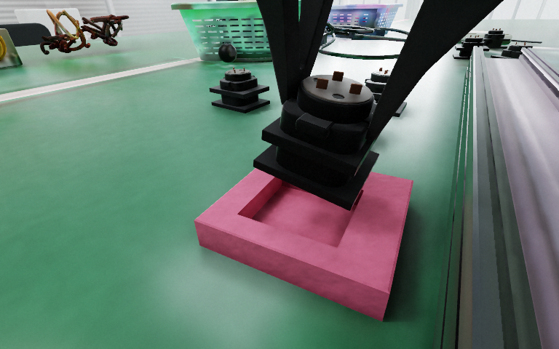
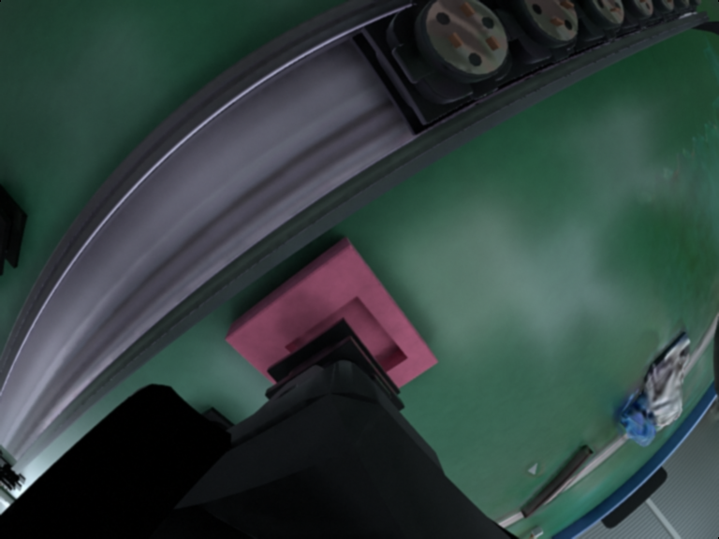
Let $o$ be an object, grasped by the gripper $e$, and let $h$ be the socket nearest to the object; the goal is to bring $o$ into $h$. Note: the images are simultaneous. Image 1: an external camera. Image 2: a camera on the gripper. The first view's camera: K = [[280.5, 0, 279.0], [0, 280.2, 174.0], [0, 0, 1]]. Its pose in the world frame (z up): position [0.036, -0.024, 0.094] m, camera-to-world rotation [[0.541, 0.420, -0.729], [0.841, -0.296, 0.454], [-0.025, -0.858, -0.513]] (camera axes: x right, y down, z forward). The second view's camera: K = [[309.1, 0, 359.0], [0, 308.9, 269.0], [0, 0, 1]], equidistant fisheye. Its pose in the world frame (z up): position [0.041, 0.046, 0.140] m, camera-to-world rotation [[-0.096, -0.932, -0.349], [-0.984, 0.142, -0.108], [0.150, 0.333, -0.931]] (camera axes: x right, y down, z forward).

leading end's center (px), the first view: (318, 163)
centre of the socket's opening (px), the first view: (303, 201)
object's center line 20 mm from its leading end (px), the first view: (328, 124)
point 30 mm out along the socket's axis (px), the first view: (305, 143)
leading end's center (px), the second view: (334, 380)
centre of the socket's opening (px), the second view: (348, 353)
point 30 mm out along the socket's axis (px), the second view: (357, 394)
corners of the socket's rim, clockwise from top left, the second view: (284, 346), (357, 295), (408, 357), (341, 400)
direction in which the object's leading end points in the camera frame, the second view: [-0.10, -0.15, 0.98]
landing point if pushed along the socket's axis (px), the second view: (331, 357)
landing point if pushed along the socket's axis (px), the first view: (316, 194)
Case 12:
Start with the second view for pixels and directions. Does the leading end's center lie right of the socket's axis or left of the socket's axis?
left
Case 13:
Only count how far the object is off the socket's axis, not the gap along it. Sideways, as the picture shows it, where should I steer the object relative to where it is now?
Further right
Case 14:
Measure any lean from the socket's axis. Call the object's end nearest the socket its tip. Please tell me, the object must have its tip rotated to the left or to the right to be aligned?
To the left.
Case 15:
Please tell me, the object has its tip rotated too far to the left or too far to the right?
Too far to the right.
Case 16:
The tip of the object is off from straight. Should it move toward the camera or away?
toward
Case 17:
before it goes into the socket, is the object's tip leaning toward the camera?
no
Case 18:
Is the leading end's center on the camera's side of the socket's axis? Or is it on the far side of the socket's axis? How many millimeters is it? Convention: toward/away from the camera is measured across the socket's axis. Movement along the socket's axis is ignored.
1 mm to the far side
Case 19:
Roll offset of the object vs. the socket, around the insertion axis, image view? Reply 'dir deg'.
cw 2.0
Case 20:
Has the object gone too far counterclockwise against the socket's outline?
No
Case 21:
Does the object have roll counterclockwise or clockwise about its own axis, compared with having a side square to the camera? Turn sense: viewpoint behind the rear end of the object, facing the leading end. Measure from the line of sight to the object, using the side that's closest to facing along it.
counterclockwise
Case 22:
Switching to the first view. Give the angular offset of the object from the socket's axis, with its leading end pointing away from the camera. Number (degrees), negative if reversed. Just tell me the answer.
7.5
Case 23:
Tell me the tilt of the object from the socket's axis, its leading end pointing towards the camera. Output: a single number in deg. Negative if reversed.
-7.5
